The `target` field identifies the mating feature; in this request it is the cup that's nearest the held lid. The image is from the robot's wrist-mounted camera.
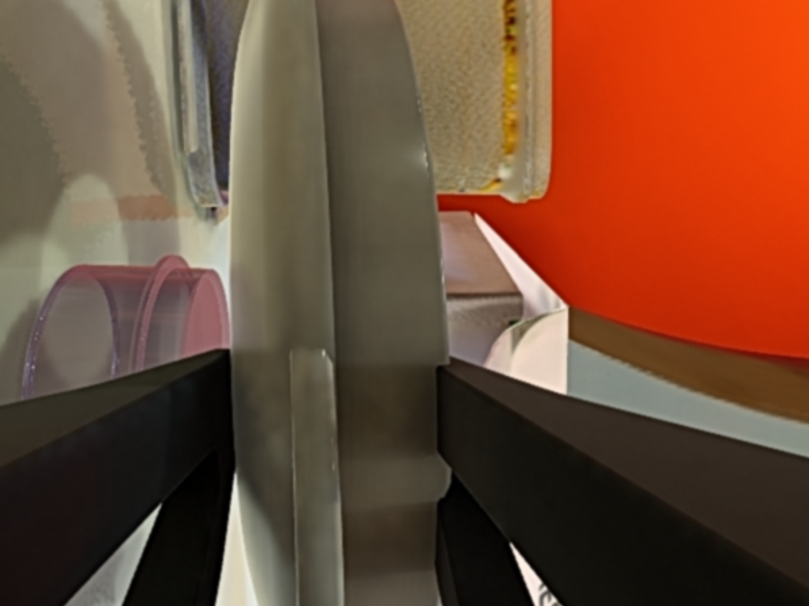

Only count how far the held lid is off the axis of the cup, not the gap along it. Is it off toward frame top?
Yes
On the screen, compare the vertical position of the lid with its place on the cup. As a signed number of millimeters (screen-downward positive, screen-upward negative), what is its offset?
-18.7 mm
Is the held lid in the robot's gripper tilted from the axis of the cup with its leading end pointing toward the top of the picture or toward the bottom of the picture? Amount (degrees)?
Down, 1°
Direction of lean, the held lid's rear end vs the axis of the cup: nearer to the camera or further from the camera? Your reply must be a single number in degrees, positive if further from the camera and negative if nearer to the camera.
7
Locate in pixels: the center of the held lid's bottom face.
(249, 275)
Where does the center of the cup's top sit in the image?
(210, 368)
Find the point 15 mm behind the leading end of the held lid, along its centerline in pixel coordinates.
(319, 273)
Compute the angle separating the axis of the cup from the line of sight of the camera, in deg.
77°
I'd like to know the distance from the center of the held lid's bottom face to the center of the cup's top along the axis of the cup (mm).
7.8 mm
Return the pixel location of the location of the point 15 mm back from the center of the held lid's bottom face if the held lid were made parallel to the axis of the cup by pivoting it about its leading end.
(319, 274)
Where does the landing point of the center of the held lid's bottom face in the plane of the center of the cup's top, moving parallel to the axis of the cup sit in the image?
(214, 275)
